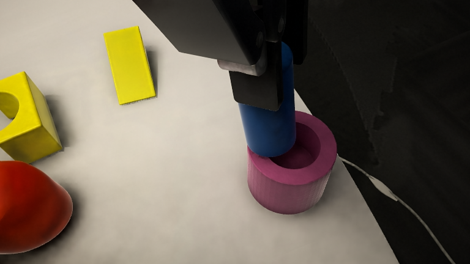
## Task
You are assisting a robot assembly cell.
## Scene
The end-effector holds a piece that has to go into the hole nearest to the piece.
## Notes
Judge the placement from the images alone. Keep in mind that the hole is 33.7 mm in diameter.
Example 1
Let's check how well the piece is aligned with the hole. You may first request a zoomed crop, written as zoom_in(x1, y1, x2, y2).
zoom_in(150, 50, 330, 230)
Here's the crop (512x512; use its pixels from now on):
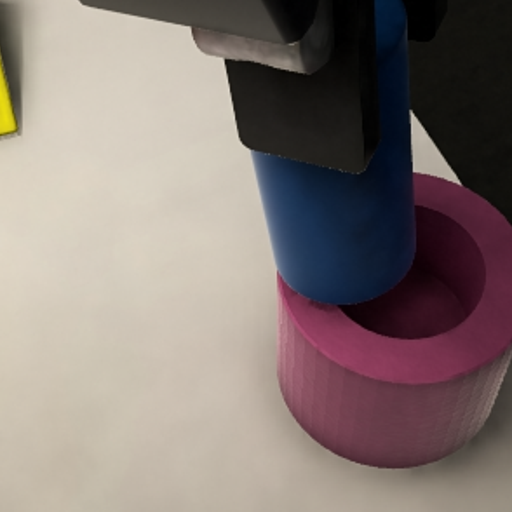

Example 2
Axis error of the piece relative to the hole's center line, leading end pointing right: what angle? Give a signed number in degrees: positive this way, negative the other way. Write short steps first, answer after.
Leading end at [344, 249]
20 mm back along its center line: [336, 184]
If it were straight, that would be at [350, 189]
The difference has a component of 14.2 px left
At about 5.26 px/mm, that's 14.2 / 5.26 = 2.7 mm
Its back end leans asin(2.7 / 20) = 8° that way, so its leading end points right
=> +8

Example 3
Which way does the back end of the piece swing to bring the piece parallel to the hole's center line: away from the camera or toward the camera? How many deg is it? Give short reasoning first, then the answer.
If it were straight, the piece would be seen about 35° from end-on
It's seen about 38° from end-on
Its back end leans 38 - 35 = 3° away from the camera, so its leading end points toward the camera
=> toward, 3°

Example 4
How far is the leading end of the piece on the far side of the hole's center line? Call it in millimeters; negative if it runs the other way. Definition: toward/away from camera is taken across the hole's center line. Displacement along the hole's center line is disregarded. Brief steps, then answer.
Leading end at [344, 249], hole at [404, 268]
Gap along the axis ≈ 3.3 mm
Pushed straight in, it lands at [343, 257]
Its miss has a component of 1.8 px away from the camera
Scale that way ≈ 3.98 px/mm
Offset = 1.8 / 3.98 = 0.5 mm
=> +0.5

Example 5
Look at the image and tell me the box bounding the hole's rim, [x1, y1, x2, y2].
[323, 203, 485, 339]

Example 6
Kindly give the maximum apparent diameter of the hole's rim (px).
163 px

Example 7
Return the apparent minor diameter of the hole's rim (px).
134 px

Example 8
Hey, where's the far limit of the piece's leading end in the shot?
[353, 195]
